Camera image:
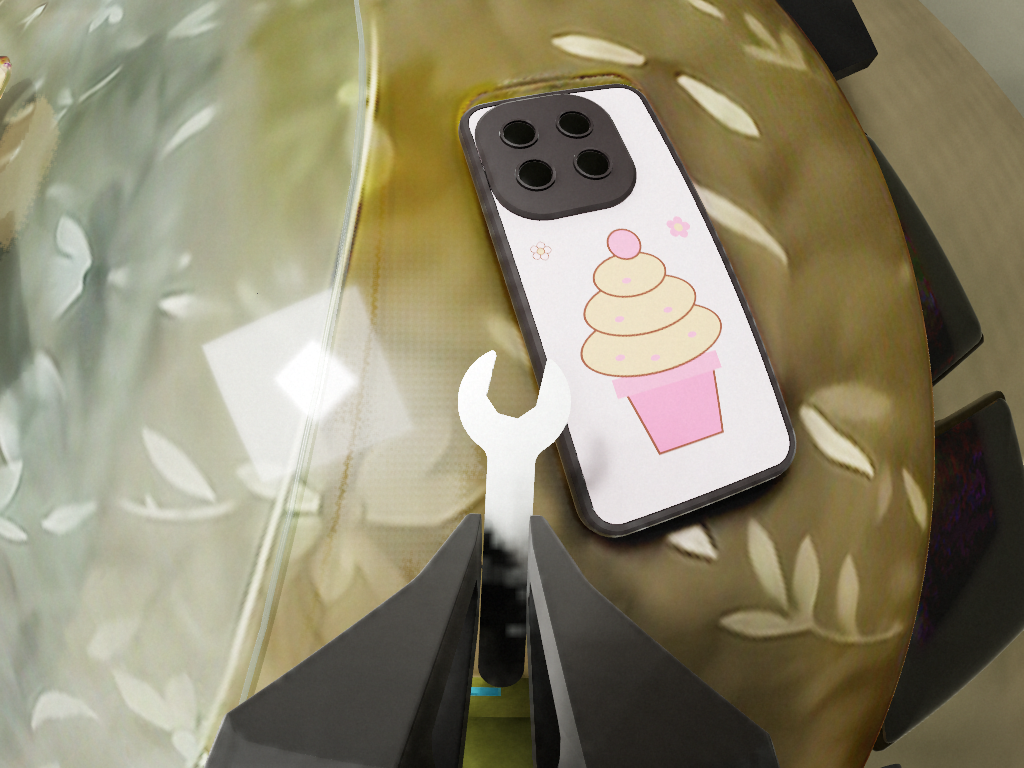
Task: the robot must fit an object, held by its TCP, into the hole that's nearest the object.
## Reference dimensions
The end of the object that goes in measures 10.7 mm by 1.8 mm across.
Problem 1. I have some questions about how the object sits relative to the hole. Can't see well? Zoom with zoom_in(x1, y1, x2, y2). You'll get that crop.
zoom_in(340, 528, 580, 768)
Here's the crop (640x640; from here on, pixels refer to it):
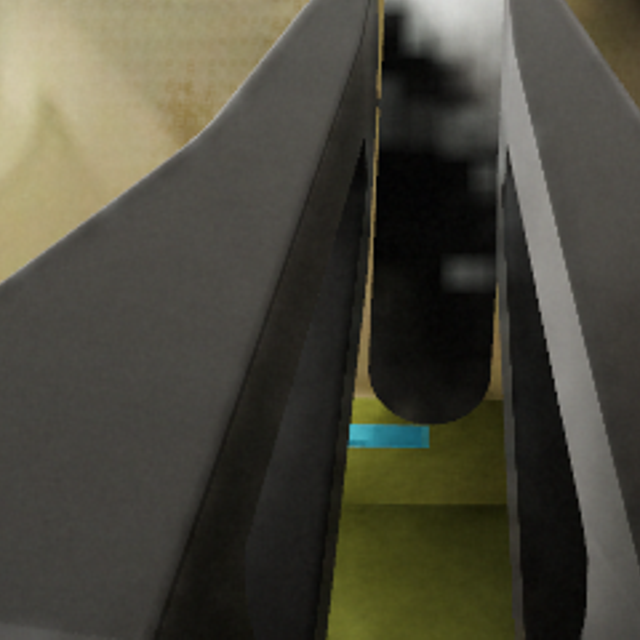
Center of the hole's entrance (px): [358, 435]
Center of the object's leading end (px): [427, 420]
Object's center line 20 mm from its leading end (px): [437, 211]
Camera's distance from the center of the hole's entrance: 13.4 cm
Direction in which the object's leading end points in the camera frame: [-0.04, 0.99, -0.16]
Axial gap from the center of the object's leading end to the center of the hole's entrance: 5.6 mm
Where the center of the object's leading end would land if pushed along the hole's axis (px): [426, 460]
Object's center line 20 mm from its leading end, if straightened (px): [431, 254]

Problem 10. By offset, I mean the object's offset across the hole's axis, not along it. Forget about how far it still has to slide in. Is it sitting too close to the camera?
Yes

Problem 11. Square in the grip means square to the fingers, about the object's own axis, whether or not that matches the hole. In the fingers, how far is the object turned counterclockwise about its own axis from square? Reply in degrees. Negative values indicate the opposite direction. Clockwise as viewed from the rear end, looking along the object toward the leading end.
-3

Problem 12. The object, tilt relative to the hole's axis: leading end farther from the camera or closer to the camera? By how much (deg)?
23 degrees closer

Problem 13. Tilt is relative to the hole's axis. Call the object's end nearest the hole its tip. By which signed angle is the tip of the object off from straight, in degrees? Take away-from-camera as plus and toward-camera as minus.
-23°

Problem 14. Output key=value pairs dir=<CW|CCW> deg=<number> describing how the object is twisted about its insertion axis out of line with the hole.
dir=CW deg=4

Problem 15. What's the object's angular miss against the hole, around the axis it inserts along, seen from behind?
4 degrees clockwise

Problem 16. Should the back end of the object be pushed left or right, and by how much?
Left, 2°

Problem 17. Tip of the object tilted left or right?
Left
